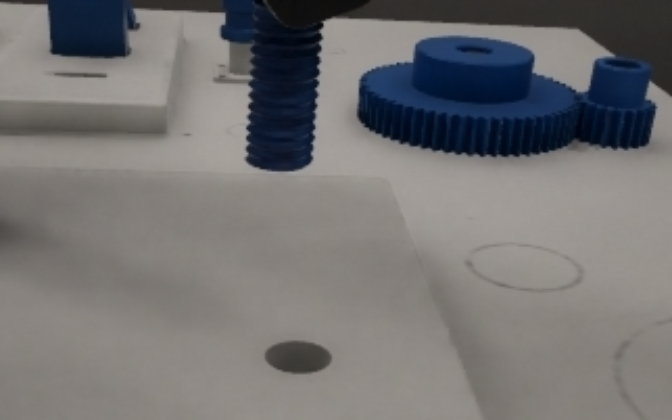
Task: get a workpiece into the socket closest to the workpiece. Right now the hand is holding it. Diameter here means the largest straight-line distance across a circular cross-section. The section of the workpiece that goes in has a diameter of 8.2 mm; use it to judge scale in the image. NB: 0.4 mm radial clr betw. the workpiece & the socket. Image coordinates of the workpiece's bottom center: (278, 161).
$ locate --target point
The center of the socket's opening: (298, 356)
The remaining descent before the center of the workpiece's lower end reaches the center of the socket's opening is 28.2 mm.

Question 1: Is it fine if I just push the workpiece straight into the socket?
Not yet. Move the workpiece 3.5 mm right and 2.7 mm to the far side. Then guide it straight in.
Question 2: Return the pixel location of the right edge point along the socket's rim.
(331, 357)
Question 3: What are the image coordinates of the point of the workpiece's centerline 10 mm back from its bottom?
(283, 77)
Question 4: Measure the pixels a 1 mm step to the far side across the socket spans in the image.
3.5
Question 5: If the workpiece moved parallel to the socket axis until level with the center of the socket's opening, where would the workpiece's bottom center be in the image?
(272, 364)
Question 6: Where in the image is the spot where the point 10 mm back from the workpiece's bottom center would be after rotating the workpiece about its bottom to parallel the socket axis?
(281, 77)
